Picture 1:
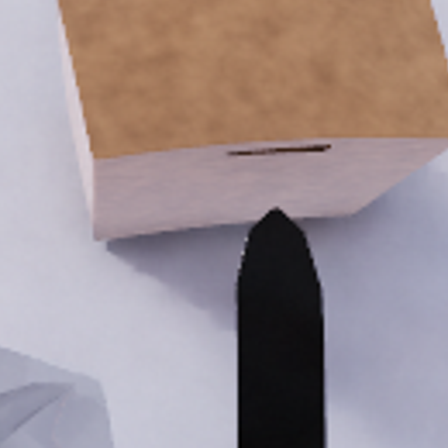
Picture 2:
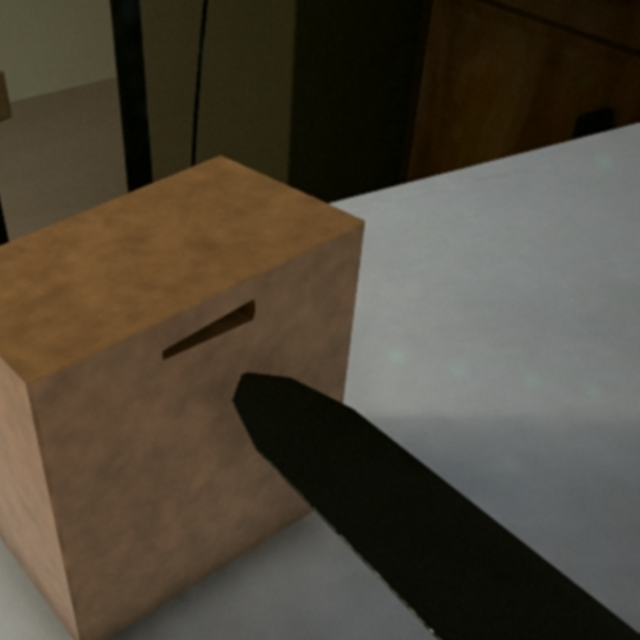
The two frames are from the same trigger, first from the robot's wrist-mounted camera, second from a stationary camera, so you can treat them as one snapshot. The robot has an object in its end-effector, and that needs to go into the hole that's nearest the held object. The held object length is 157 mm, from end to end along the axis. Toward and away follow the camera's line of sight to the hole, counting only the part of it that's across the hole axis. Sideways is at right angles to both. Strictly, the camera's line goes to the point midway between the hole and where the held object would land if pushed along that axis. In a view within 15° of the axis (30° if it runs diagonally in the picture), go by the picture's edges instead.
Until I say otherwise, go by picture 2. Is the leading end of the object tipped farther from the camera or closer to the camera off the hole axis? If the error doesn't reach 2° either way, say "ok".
Farther

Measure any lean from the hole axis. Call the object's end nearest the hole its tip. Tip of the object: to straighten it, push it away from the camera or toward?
Toward

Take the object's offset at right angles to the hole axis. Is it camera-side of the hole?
Yes.

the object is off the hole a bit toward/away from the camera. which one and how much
toward, 1 mm

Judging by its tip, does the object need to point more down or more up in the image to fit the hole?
down

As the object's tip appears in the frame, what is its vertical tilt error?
Tip tilted up

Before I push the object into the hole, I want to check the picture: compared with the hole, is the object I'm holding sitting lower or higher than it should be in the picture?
lower
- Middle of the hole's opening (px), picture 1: (277, 151)
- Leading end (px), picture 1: (276, 207)
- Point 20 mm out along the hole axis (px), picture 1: (297, 251)
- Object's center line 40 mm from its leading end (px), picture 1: (280, 416)
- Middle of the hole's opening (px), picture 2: (209, 334)
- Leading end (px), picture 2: (244, 373)
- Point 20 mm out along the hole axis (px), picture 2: (296, 395)
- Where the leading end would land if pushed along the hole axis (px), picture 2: (198, 340)
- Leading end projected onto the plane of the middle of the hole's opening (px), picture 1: (265, 152)
